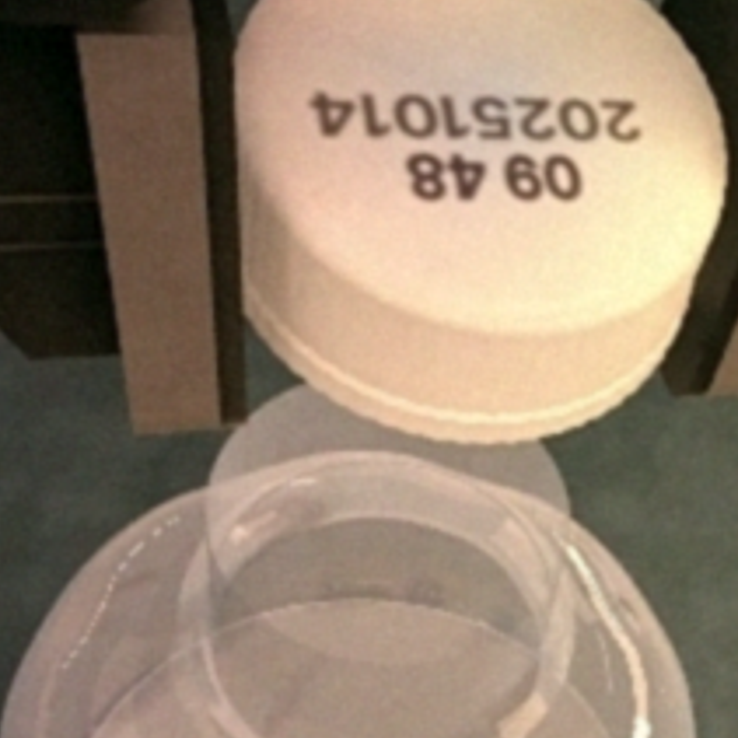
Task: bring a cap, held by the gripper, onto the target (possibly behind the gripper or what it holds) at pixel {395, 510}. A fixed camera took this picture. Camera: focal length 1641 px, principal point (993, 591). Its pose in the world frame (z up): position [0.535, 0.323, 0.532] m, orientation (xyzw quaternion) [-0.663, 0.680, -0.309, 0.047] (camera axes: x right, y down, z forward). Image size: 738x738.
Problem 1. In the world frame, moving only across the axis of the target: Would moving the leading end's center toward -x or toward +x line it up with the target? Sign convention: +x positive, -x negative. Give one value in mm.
-11
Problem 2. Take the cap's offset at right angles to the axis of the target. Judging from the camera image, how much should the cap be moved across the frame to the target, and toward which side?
2 mm toward the left
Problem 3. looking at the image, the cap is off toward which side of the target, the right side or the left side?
the right side
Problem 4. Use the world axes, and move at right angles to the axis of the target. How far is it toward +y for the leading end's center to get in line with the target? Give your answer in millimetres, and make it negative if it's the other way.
3
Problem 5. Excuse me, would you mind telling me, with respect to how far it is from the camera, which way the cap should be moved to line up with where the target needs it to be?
Nearer the camera
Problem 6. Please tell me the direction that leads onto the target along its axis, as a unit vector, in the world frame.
[0.00, 0.00, -1.00]
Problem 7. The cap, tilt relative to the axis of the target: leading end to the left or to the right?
left
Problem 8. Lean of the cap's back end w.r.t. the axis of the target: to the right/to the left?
right
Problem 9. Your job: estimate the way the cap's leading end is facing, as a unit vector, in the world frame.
[0.16, 0.05, -0.99]
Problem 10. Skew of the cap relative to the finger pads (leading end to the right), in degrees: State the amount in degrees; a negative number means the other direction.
0.2
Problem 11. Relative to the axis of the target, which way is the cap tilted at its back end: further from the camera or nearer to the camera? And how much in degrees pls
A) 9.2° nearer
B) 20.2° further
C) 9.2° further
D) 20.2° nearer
A
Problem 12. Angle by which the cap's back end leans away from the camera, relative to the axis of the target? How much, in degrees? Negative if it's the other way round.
-9.2
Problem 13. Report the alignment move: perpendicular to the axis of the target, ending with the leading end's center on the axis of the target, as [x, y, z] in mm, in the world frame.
[-11.1, 3.0, 0.0]
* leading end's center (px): (464, 238)
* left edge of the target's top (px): (205, 488)
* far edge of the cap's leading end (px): (487, 53)
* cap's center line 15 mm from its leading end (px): (496, 109)
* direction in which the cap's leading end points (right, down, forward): [-0.40, 0.33, 0.85]
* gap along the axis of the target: 18 mm
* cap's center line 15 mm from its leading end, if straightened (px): (486, 75)
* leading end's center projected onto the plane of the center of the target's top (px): (444, 390)
